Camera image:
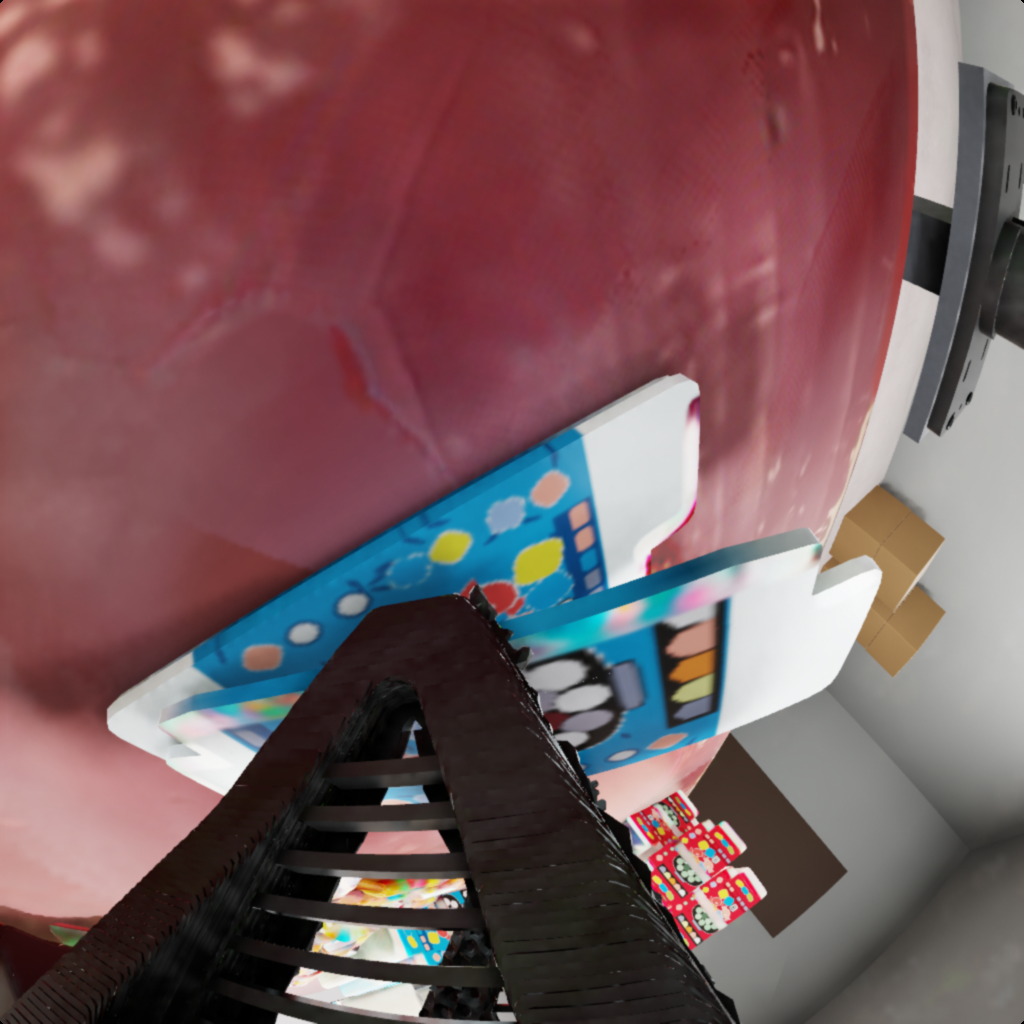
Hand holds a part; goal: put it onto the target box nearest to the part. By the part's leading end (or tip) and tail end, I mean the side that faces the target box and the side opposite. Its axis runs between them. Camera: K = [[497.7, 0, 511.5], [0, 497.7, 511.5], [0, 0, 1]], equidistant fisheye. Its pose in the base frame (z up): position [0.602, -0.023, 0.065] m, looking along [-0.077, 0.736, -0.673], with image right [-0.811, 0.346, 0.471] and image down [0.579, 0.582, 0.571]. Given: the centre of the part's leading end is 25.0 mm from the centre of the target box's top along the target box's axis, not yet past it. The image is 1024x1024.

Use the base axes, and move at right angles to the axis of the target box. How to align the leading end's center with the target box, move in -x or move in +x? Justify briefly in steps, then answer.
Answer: Move right ≈ -0.7 mm, along [-0.97, 0.22, 0.00]
Move away from the camera ≈ 4.6 mm, along [0.22, 0.97, 0.00]
x: -0.7 × -0.97 + 4.6 × 0.22 = 1.7 mm
=> +x
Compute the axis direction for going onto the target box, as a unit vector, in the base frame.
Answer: [0.00, 0.00, -1.00]
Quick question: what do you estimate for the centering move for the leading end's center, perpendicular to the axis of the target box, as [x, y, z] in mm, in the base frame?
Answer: [1.7, 4.4, 0.0]
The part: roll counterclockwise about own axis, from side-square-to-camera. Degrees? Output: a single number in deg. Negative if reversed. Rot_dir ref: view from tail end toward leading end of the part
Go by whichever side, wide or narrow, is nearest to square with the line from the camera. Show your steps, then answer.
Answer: Across its leading end, its midline runs from [205, 773] to [858, 602]
Square to the camera, that would run from [153, 738] to [828, 655]
So it's rolled about 15° counterclockwise
=> 15
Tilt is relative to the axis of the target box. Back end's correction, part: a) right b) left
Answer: a
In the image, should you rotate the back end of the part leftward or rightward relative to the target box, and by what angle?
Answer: Rightward, 20°
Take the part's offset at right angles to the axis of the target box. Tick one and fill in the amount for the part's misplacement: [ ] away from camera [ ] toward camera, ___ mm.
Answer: Toward camera, 4.6 mm
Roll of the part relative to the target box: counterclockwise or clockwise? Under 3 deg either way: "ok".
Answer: ok
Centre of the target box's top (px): [440, 639]
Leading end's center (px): [495, 729]
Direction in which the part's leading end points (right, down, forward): [-0.14, -0.65, 0.75]
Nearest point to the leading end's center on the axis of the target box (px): [496, 740]
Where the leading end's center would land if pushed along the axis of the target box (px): [437, 626]
